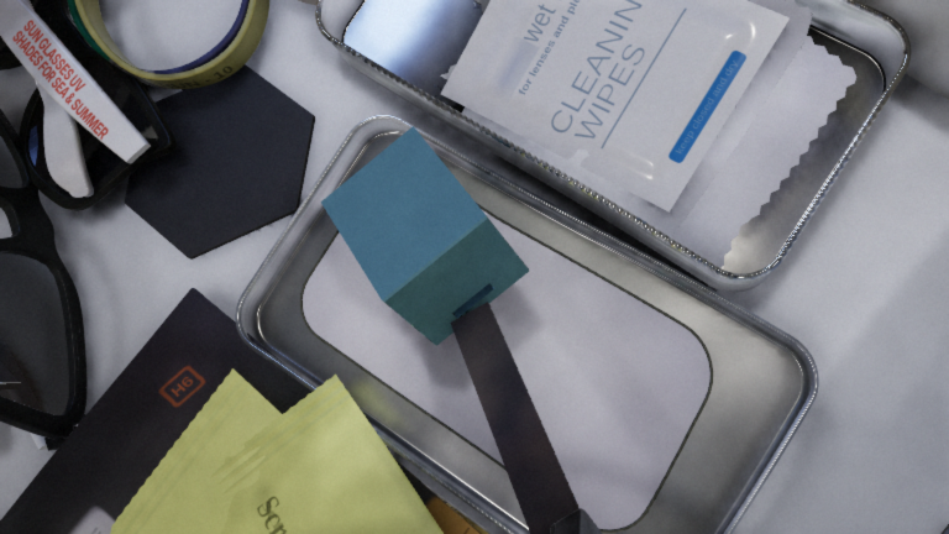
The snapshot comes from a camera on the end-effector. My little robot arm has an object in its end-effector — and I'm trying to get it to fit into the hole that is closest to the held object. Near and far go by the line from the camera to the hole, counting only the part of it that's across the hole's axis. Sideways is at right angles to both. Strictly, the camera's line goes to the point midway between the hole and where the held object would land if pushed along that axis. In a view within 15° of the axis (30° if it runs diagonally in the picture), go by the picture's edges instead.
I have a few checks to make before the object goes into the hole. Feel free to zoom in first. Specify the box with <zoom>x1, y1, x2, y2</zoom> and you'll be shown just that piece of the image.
<zoom>390, 240, 610, 460</zoom>
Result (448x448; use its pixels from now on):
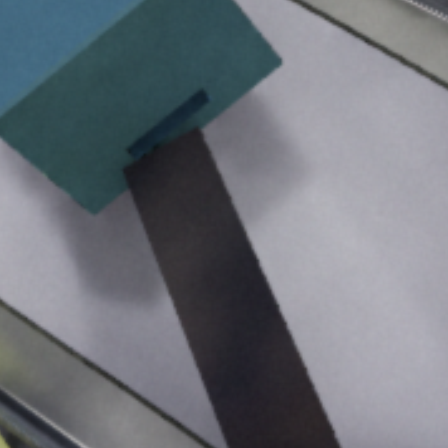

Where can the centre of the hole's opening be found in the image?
(168, 124)

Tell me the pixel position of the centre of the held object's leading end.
(161, 149)

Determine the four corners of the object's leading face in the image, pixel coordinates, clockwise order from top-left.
(119, 164), (198, 125), (203, 134), (125, 173)

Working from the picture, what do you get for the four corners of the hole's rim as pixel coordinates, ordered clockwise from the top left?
(125, 149), (201, 87), (212, 99), (136, 160)

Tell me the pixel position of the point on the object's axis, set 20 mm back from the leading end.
(218, 284)

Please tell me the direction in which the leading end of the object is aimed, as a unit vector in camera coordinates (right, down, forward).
[-0.32, -0.71, 0.62]

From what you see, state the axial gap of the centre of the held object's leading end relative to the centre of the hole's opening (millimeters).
0.4 mm

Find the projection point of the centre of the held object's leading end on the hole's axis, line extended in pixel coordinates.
(170, 126)

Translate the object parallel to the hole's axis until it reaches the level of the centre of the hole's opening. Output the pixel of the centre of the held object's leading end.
(160, 147)

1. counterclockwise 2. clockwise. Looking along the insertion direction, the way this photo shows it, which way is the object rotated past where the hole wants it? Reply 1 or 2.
2

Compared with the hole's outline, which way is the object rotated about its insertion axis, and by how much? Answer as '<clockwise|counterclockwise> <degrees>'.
clockwise 7

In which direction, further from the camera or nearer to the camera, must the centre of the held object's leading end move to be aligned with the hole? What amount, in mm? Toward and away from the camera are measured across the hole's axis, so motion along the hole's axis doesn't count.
Nearer, 2.9 mm

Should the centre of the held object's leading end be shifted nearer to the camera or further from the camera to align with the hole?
Nearer

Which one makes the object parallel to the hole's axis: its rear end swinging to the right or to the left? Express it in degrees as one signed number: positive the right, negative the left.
10
